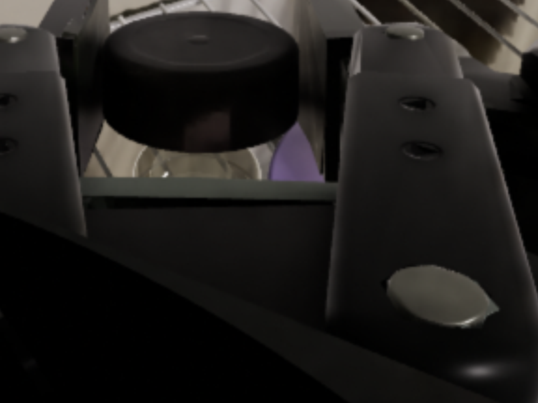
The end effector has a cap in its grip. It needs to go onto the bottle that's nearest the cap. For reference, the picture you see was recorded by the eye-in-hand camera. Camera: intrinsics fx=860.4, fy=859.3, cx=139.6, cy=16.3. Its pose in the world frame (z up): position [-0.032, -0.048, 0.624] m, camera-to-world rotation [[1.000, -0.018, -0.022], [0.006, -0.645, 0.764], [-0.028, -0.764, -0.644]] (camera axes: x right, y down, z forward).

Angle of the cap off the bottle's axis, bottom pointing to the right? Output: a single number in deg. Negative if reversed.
+1
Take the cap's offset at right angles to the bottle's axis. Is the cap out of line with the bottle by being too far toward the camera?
Yes
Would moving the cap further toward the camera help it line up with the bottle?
No
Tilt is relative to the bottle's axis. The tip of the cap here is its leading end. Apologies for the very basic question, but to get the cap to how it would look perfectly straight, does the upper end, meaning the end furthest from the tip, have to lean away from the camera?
No
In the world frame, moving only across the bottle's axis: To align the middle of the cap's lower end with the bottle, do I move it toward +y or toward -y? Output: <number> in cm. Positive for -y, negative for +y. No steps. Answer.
-1.3
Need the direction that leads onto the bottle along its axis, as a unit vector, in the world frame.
[0.00, 0.00, -1.00]
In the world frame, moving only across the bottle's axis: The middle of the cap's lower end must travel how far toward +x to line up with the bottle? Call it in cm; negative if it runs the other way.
+0.1
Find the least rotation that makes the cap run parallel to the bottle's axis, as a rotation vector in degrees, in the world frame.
[22, 0, 0]
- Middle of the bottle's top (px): [197, 170]
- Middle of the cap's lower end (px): [199, 109]
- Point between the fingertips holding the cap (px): [199, 27]
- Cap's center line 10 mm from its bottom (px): [199, 49]
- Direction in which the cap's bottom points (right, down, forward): [0.02, 0.95, 0.32]
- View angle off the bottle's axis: 40 degrees
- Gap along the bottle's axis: 3.1 cm
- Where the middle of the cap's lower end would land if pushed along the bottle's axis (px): [196, 228]
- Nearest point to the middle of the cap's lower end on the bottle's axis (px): [199, 51]
